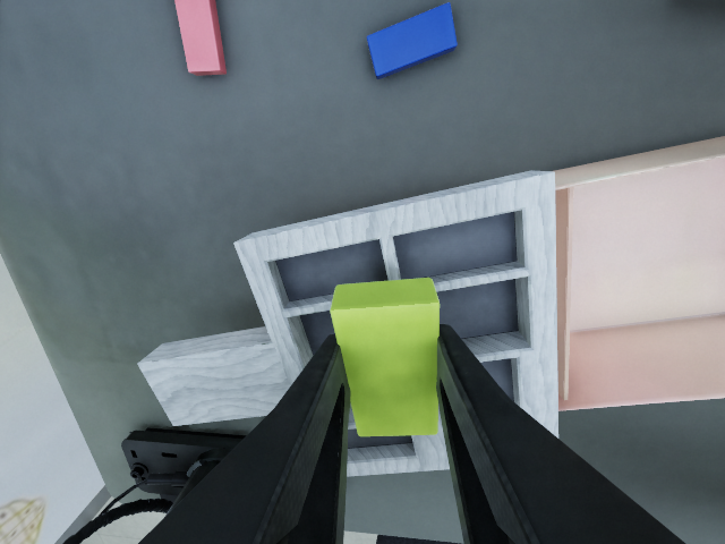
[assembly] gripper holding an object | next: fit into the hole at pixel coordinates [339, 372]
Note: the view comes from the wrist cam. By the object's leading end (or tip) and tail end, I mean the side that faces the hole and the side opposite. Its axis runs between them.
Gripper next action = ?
Swing the object's tail end 4° to the left and 10° toward the viewer, pivoting on its leading end. Turn it 7° anticlockwise, as seen from its tail end. Shift the object 18.2 mm to the left and 29.1 mm away from the viewer. Then slide it straight in.
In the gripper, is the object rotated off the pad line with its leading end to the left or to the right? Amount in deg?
0°
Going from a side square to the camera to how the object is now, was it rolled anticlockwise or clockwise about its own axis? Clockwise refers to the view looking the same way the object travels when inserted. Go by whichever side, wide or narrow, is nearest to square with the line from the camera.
anticlockwise
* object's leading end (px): [390, 350]
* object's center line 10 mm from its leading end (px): [391, 374]
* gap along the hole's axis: 19.9 mm
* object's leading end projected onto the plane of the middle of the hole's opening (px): [390, 321]
